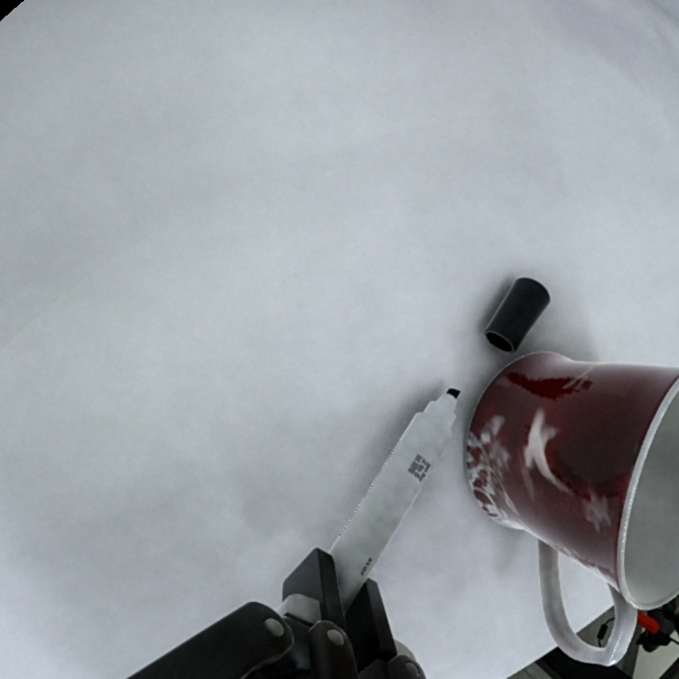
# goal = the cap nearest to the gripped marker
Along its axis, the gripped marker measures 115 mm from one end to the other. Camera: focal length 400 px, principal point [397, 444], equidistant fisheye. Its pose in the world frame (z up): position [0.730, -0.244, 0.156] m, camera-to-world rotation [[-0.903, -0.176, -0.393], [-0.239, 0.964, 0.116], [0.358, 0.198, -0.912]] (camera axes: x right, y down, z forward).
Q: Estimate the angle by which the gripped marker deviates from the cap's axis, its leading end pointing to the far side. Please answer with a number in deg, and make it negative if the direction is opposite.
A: 15
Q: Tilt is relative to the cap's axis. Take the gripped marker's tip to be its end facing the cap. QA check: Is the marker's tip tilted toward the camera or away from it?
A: The tip is tilted 15° away from the camera.
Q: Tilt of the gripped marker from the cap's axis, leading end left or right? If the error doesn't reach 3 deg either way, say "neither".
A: left
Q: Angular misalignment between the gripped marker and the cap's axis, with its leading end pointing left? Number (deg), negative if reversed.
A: 4
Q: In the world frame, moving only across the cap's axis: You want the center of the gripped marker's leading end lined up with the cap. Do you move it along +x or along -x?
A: -x
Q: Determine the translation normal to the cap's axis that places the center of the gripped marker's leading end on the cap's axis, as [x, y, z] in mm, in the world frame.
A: [-4.8, 2.0, -2.2]
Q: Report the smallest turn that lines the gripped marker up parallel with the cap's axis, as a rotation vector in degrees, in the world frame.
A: [-14, 6, 4]
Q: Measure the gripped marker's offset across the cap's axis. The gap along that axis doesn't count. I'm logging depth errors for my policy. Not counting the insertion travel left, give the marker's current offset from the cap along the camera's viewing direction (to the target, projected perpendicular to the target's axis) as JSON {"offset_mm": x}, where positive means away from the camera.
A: {"offset_mm": -4.3}
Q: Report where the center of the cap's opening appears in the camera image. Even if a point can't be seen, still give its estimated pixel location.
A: [499, 341]
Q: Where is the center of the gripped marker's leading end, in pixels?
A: [456, 388]
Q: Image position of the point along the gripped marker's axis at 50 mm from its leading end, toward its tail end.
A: [395, 491]
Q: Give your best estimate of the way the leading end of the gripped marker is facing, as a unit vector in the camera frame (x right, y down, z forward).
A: [0.51, -0.80, 0.31]
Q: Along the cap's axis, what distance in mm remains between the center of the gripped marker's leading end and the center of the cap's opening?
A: 30.1 mm
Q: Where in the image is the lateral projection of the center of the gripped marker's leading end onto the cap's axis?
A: [462, 395]
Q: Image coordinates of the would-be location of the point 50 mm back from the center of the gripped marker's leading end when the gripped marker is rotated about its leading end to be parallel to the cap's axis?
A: [386, 488]
